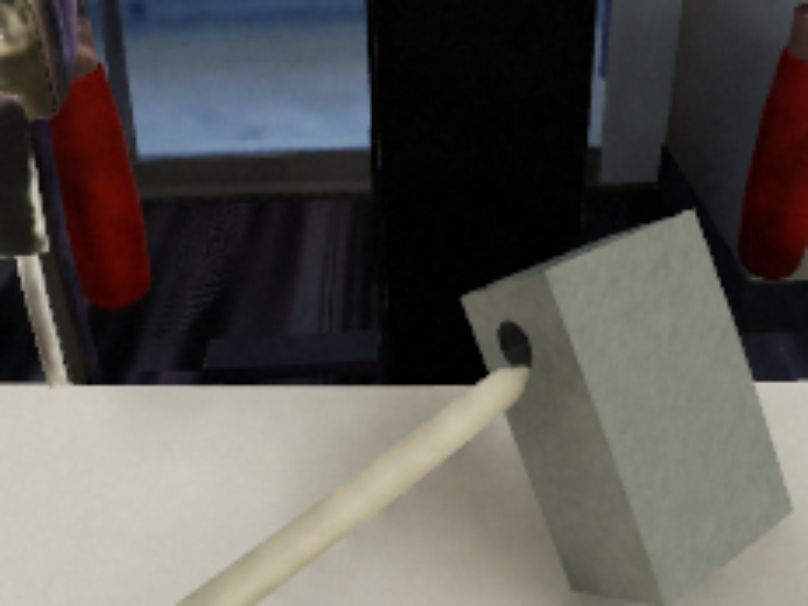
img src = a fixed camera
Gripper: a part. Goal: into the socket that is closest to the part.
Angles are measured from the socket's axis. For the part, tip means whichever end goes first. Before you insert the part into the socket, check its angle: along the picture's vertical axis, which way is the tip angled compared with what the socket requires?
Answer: Up
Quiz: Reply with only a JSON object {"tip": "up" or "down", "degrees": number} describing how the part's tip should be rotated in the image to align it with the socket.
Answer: {"tip": "down", "degrees": 9}
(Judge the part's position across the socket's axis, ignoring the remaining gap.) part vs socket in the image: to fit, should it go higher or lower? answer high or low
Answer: high
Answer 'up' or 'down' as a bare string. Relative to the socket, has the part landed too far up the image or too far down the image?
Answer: down
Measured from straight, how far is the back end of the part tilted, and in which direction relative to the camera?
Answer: 11°, toward the camera
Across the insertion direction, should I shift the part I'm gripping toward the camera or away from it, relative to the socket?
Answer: I should shift it away from the camera.
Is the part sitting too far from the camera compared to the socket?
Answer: No
